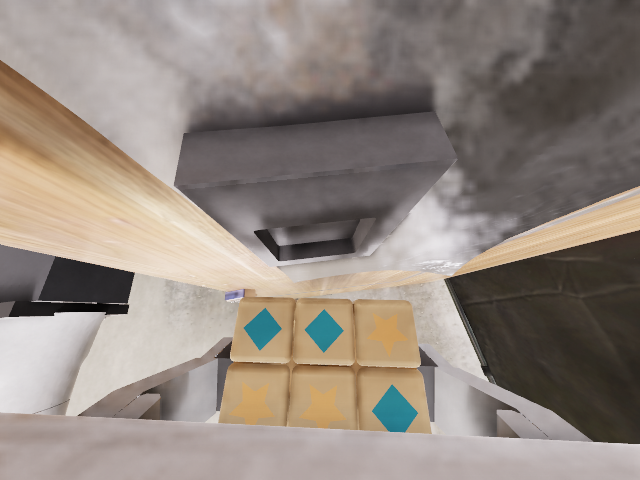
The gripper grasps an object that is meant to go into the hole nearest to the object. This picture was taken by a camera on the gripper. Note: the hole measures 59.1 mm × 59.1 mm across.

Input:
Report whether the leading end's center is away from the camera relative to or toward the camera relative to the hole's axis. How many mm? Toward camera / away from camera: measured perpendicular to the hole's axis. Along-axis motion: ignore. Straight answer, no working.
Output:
Toward, 17.9 mm
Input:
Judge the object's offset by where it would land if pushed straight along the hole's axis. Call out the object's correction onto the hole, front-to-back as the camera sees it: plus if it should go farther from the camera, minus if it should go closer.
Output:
+17.9 mm
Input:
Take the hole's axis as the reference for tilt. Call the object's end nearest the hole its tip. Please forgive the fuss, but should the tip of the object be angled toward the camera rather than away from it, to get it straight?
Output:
Yes
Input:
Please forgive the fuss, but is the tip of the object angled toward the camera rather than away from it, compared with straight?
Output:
No
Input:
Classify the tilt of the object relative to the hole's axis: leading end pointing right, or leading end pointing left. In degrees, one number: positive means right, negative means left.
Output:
8
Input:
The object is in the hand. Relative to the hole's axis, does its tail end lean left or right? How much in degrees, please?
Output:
Left, 8°
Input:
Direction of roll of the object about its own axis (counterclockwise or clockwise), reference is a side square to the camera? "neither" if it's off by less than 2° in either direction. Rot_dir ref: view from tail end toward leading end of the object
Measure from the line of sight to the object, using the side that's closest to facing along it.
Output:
neither
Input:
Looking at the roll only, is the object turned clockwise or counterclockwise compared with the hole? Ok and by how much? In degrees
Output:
Counterclockwise, 1°
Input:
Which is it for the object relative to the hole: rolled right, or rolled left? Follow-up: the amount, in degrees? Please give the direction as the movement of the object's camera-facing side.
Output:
Left, 1°
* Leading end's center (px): (324, 302)
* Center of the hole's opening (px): (316, 244)
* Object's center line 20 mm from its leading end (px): (324, 352)
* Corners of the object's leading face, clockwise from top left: (239, 295), (412, 299), (371, 306), (278, 304)
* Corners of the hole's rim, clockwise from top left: (251, 230), (377, 217), (355, 252), (278, 261)
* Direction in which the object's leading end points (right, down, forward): [0.02, -0.93, 0.38]
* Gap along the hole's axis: 34.9 mm
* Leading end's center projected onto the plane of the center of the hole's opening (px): (316, 233)
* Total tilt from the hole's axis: 8°
